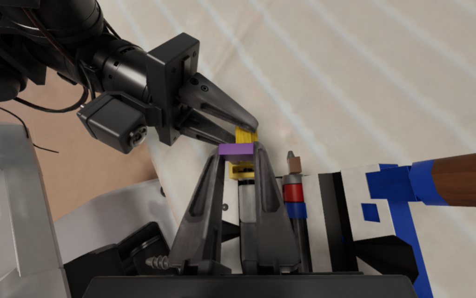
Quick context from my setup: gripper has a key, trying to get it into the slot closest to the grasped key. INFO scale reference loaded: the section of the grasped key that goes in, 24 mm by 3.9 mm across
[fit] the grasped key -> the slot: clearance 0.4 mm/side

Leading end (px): [246, 163]
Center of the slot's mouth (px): [245, 169]
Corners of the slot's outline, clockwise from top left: [232, 166], [259, 164], [259, 172], [232, 173]
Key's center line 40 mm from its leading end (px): [236, 149]
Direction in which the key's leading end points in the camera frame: [0.21, 0.30, 0.93]
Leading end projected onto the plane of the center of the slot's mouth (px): [246, 163]
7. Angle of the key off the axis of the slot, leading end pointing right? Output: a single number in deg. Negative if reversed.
1
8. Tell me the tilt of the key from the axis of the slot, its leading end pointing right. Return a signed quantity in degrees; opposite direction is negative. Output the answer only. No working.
1
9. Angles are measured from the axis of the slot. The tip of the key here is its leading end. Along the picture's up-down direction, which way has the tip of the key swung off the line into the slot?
Downward
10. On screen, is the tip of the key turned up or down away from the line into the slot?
down
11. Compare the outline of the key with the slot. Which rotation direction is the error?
Clockwise
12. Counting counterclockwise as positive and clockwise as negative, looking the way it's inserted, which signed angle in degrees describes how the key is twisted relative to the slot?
-3°
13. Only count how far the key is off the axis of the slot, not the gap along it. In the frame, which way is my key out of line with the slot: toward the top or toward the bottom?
top
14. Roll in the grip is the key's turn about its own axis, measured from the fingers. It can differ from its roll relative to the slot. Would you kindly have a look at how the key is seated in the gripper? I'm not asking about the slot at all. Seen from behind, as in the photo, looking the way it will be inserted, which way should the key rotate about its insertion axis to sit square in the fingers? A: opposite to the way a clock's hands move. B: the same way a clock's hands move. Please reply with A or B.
A
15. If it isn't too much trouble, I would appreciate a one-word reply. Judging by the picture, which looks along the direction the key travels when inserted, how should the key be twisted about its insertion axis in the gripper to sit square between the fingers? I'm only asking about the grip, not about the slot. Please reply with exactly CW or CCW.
CCW
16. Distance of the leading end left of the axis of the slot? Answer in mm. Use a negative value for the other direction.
-0.9
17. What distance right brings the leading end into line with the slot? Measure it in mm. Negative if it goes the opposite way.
-0.9
